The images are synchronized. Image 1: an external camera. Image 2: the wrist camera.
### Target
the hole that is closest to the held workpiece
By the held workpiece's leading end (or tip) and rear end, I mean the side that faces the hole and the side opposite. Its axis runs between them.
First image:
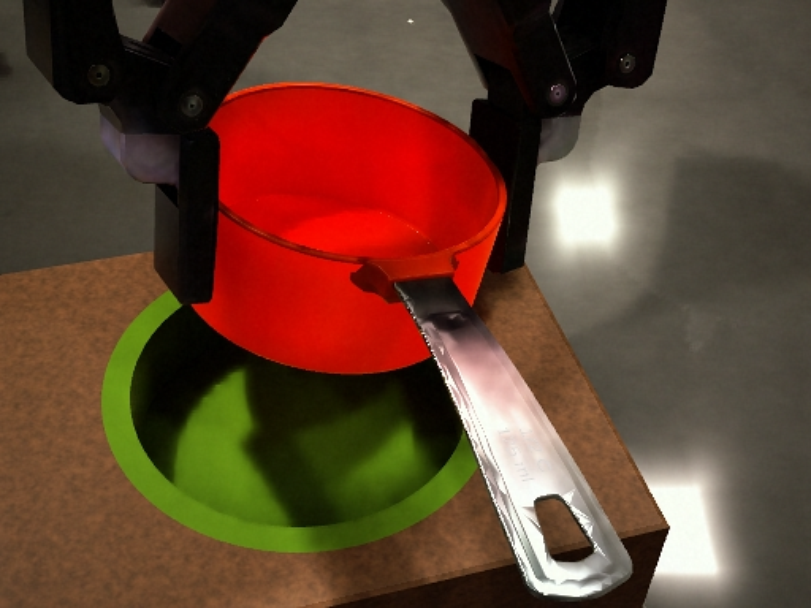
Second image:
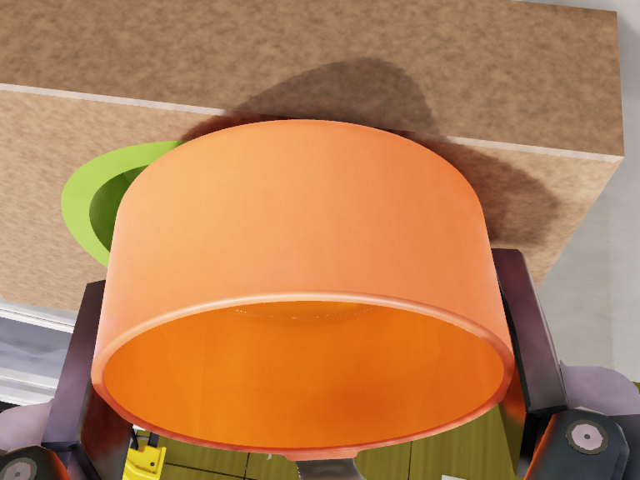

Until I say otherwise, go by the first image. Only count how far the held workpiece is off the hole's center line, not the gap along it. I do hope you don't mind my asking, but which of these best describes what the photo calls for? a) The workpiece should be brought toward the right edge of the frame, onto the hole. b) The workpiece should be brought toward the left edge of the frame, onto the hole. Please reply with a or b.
b
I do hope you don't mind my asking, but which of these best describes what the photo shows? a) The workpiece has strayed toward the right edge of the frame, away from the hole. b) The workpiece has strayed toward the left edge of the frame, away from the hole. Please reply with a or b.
a
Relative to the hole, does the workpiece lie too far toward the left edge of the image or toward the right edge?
It lies too far toward the right edge.
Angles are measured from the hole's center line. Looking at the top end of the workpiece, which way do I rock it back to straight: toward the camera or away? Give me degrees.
Toward the camera, 7°
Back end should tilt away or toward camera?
toward
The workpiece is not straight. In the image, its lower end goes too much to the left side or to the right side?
left
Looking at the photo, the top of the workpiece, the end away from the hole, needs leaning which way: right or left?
left
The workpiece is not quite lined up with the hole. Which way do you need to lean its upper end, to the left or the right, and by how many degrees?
To the left, 7°
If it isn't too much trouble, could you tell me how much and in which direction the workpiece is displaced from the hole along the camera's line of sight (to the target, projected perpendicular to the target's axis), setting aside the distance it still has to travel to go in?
28.6 mm away from the camera
